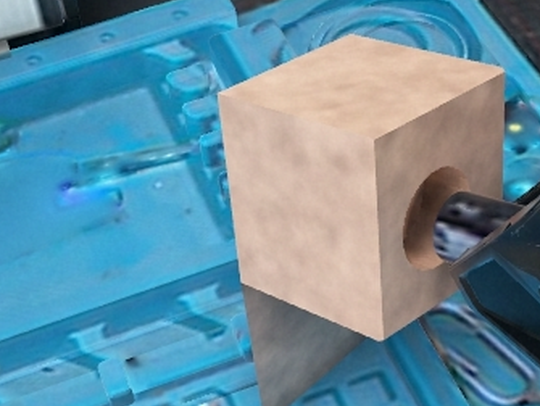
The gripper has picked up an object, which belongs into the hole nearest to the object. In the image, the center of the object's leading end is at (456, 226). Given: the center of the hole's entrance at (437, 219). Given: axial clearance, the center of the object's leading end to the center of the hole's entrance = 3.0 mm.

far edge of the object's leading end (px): (476, 233)
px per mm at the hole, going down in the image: 8.5
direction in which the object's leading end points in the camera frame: [-0.67, -0.33, 0.66]
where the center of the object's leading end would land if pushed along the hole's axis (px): (436, 220)
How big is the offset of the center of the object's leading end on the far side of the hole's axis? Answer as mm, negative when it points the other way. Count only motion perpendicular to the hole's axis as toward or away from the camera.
-0.1
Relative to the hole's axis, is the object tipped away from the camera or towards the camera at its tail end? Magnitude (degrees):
3° towards
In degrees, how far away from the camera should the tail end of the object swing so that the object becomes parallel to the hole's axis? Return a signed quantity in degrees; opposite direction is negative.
3
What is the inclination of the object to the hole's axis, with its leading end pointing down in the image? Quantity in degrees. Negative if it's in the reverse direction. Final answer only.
2
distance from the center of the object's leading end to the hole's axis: 0.2 mm
